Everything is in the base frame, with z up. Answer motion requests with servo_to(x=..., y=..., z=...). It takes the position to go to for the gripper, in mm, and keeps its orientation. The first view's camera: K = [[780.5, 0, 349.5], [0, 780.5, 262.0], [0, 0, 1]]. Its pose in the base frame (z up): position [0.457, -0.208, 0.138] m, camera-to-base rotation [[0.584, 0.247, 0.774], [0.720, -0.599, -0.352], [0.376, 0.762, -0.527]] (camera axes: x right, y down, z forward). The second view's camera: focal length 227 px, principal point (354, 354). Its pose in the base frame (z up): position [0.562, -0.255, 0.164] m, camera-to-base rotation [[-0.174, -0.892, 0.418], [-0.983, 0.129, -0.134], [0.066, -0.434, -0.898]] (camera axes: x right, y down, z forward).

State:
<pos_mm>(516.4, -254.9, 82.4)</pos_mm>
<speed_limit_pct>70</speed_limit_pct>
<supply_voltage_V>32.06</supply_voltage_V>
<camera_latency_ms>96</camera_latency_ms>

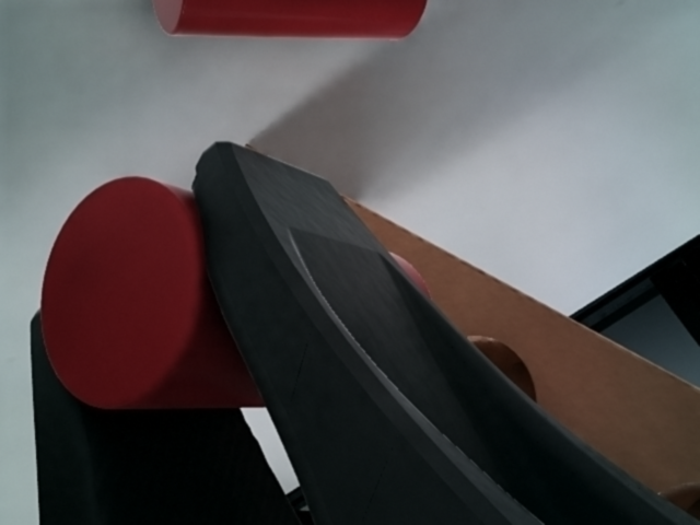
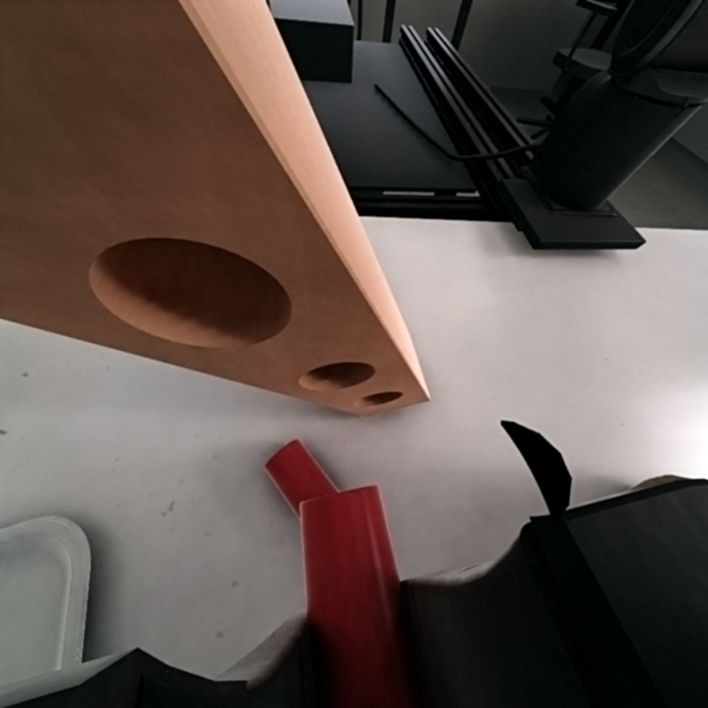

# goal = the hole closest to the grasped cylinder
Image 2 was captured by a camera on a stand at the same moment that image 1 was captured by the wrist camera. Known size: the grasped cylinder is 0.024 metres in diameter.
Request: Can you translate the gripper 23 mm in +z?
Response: servo_to(x=516.4, y=-254.9, z=105.4)

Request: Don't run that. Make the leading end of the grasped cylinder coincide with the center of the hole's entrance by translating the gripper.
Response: servo_to(x=550.5, y=-259.2, z=89.6)
